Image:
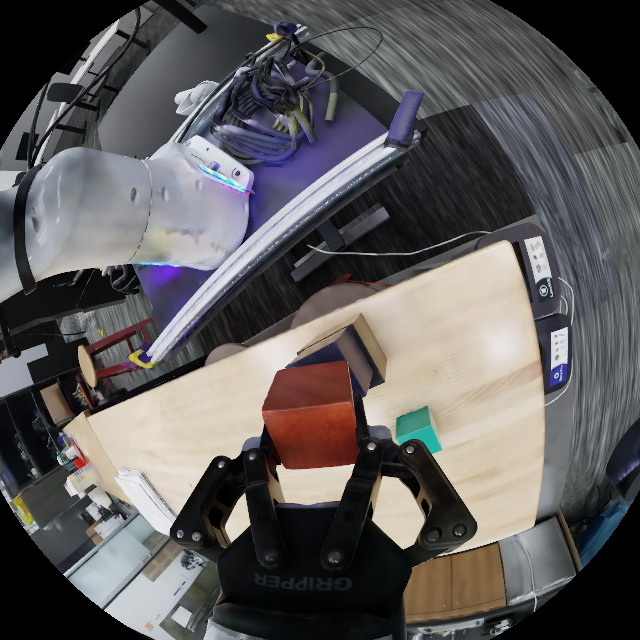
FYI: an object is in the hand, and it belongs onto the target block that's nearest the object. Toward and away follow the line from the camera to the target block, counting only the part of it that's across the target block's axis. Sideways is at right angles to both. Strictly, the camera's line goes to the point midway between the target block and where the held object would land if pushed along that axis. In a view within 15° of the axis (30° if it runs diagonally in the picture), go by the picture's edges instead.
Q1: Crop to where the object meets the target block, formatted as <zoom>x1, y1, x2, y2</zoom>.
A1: <zoom>220, 300, 380, 460</zoom>
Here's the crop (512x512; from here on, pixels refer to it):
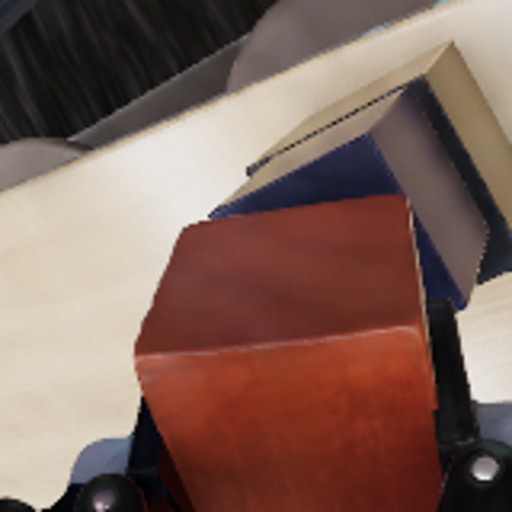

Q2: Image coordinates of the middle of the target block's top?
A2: (334, 263)

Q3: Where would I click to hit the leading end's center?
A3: (314, 301)

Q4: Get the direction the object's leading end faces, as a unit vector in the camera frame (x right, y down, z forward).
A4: [0.04, -0.29, 0.95]

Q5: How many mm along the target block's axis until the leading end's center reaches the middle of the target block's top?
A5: 15 mm

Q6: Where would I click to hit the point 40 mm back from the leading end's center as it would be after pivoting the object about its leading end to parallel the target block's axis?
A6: (251, 397)

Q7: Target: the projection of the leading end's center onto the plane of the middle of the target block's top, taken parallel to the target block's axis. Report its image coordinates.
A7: (332, 275)

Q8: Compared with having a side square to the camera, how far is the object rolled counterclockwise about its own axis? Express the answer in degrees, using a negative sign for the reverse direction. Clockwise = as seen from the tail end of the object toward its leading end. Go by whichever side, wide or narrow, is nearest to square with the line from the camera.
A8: +15

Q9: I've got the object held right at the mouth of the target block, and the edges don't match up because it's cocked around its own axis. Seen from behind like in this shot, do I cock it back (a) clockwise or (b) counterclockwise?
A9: b

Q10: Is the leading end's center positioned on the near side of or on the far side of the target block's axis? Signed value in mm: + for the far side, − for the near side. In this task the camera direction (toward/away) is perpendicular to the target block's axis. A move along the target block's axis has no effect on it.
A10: +3

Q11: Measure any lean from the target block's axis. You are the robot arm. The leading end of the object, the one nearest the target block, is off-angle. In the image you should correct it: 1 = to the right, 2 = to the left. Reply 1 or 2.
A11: 1
